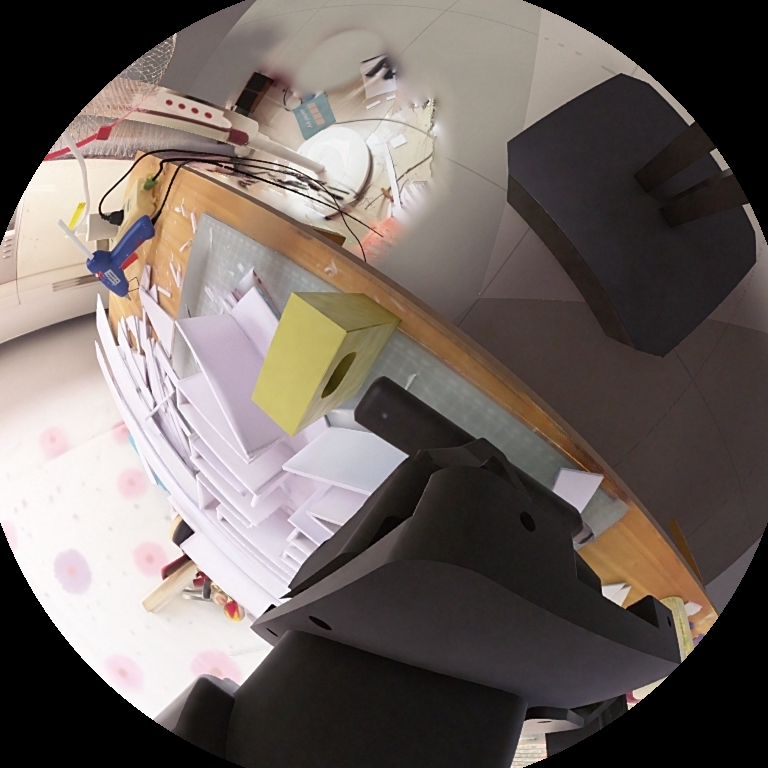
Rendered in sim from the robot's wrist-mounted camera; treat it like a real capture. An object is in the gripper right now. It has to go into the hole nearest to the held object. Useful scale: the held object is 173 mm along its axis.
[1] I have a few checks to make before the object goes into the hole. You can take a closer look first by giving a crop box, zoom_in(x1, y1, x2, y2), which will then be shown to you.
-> zoom_in(290, 300, 470, 480)
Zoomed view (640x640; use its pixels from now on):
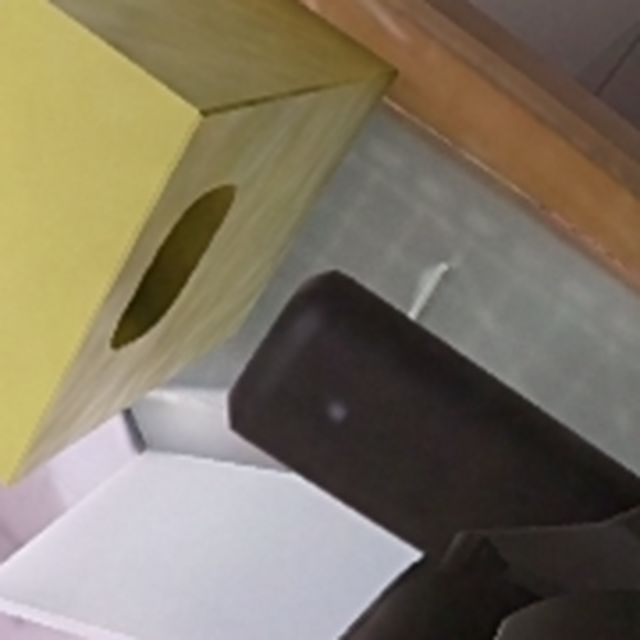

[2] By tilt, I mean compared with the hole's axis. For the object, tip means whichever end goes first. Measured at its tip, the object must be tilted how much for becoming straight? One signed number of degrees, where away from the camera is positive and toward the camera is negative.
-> +8°

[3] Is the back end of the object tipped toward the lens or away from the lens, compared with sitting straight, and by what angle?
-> Away from the lens, 8°

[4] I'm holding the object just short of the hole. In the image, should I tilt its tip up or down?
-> Up

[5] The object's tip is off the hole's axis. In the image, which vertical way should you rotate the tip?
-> Up

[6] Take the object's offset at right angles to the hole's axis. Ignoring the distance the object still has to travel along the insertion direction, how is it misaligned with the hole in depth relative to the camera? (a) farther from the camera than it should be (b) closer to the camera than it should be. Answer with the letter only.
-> b

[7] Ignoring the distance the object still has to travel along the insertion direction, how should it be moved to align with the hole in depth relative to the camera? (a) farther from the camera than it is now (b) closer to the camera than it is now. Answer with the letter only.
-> a

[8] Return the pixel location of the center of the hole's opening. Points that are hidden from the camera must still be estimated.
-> (173, 268)

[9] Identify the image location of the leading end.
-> (265, 338)

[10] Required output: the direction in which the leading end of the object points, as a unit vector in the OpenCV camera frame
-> [-0.83, -0.56, 0.00]

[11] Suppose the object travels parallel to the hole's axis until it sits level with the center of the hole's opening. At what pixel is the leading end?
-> (165, 259)

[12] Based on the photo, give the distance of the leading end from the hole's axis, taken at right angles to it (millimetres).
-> 5.3 mm
